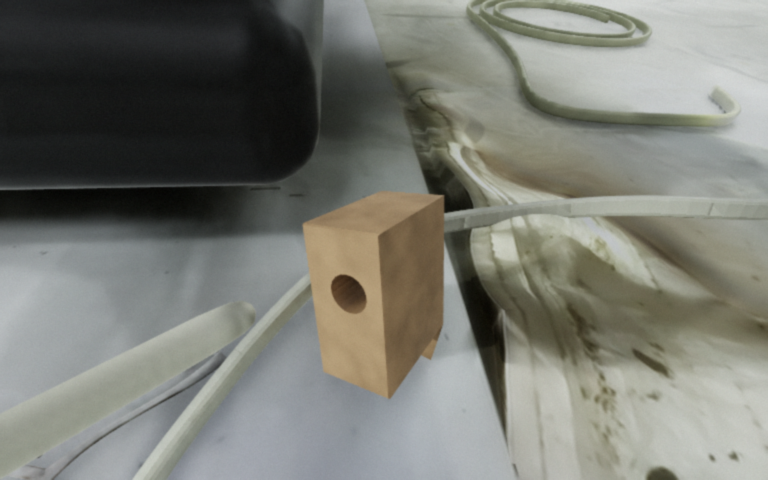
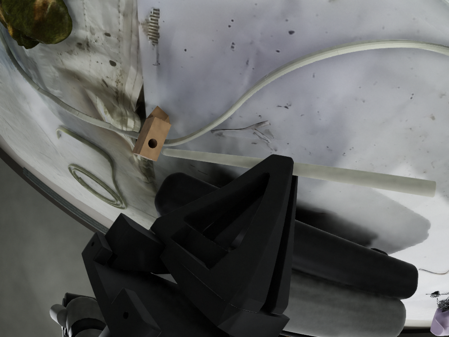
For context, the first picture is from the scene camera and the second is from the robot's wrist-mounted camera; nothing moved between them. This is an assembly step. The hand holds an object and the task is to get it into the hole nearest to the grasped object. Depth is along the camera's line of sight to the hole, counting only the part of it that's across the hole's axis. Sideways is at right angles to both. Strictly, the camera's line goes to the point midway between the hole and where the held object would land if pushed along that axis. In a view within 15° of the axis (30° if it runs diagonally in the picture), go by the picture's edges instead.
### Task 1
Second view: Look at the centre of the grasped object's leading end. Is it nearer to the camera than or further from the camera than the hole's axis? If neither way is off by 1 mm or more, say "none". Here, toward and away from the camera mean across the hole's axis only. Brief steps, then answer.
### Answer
The second view: leading end at (163, 151), hole at (152, 143)
The first view: leading end at (251, 309), hole at (348, 294)
Let g be the gap along the axis, d the offset away from the second view's camera, and s the offset downward in the second view
s ≈ 7.7 mm
In the second view it looks 10.8 mm out along the axis: 0.3 g + 0.95 d - 0.05 s = 10.8
In the first view it looks 16.6 mm out along the axis: 0.73 g + 0.63 d - 0.27 s = 16.6
Solving: g = 21.2 mm, d = 5.1 mm
So: Further

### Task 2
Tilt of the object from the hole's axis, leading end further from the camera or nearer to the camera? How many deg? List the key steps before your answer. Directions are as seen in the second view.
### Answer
If it were straight, the object would be seen about 20° from end-on
It's seen about 29° from end-on
Its rear end leans 29 - 20 = 9° further from the camera, so its leading end points nearer to the camera
So: 9 degrees nearer

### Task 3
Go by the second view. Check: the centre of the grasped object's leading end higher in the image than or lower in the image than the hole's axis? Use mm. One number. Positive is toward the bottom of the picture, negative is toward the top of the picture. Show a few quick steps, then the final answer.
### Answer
Leading end at (163, 151), hole at (152, 143)
Gap along the axis ≈ 21.2 mm
Pushed straight in, it lands at (156, 150)
Its miss has a component of 7.1 px toward the bottom of the picture
Scale that way ≈ 0.92 px/mm
Offset = 7.1 / 0.92 = 7.7 mm
So: +7.7

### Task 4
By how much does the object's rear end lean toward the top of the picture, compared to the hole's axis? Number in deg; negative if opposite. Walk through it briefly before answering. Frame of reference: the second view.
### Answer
Leading end at (163, 151)
50 mm back along its center line: (191, 155)
If it were straight, that would be at (184, 154)
The difference has a component of 0.4 px toward the bottom of the picture
At about 1.22 px/mm, that's 0.4 / 1.22 = 0.3 mm
Its rear end leans asin(0.3 / 50) = 0° that way
So: 0
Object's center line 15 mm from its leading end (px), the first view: (169, 354)
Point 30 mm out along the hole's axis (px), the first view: (244, 374)
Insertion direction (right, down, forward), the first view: [0.51, -0.32, 0.80]
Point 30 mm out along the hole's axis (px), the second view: (161, 143)
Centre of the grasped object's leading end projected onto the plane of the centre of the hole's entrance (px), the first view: (322, 267)
